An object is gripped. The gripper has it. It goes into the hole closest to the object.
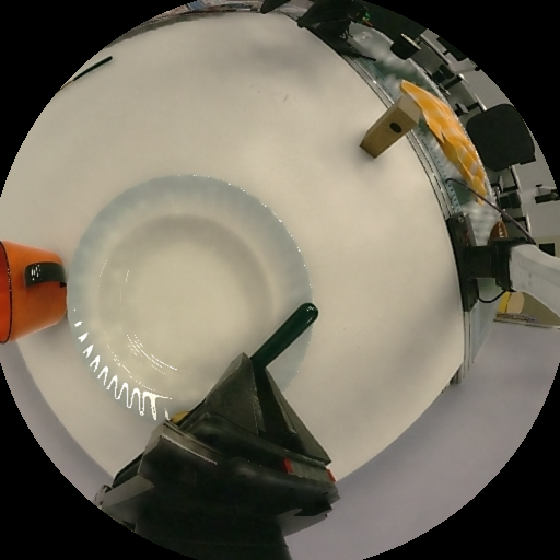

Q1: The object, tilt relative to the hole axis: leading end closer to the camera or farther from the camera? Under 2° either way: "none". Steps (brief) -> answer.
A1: If it were straight, the object would be seen about 85° from end-on
It's seen about 85° from end-on
Its tail end leans 85 - 85 = 0°
=> none
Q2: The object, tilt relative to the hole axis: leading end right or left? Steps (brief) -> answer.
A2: Leading end at [315, 305]
50 mm back along its center line: [261, 358]
If it were straight, that would be at [277, 371]
The difference has a component of 19.9 px left
At about 1.51 px/mm, that's 19.9 / 1.51 = 13.2 mm
Its tail end leans asin(13.2 / 50) = 15° that way, so its leading end points right
=> right
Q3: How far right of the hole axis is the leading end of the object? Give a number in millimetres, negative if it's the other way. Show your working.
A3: Leading end at [315, 305], hole at [395, 127]
Gap along the axis ≈ 217.5 mm
Pushed straight in, it lands at [395, 127]
Its miss has a component of 0.3 px left
Scale that way ≈ 0.88 px/mm
Offset = 0.3 / 0.88 = 0.3 mm
=> -0.3
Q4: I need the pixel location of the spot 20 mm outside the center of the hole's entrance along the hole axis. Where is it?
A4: [393, 135]
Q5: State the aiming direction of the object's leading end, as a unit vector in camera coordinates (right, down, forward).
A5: [0.70, -0.71, 0.05]
